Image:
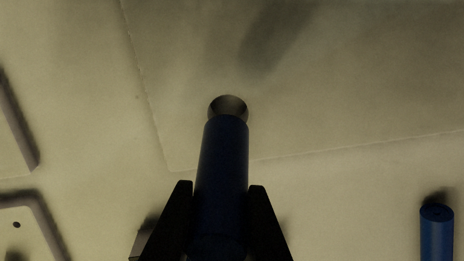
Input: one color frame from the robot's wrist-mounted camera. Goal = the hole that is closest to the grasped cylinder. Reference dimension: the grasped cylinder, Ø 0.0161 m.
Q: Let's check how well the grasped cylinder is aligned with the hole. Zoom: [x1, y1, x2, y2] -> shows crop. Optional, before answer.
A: [140, 11, 390, 261]
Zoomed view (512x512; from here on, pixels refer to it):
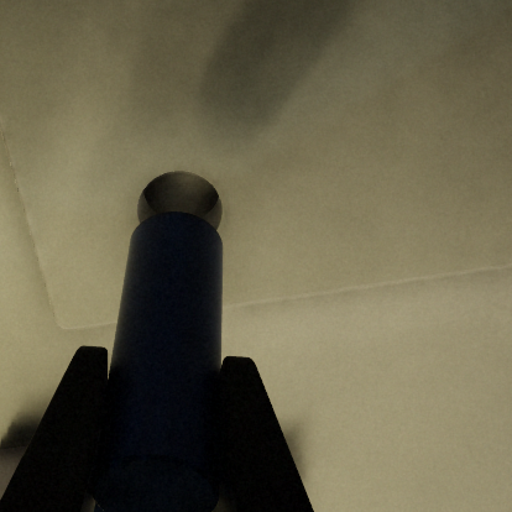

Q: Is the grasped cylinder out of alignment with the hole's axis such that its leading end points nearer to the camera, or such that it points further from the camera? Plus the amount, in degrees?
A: nearer, 14°

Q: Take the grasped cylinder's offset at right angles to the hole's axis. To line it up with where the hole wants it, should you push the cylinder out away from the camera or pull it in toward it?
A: Push out

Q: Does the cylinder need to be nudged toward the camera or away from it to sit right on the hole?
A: Away from it
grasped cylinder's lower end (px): (176, 247)
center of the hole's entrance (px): (179, 211)
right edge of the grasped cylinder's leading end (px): (223, 250)
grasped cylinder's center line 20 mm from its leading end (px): (169, 330)
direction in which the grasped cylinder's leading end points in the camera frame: [0.04, -0.63, 0.77]
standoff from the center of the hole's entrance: 2.31 cm
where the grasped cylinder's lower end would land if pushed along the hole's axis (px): (180, 197)
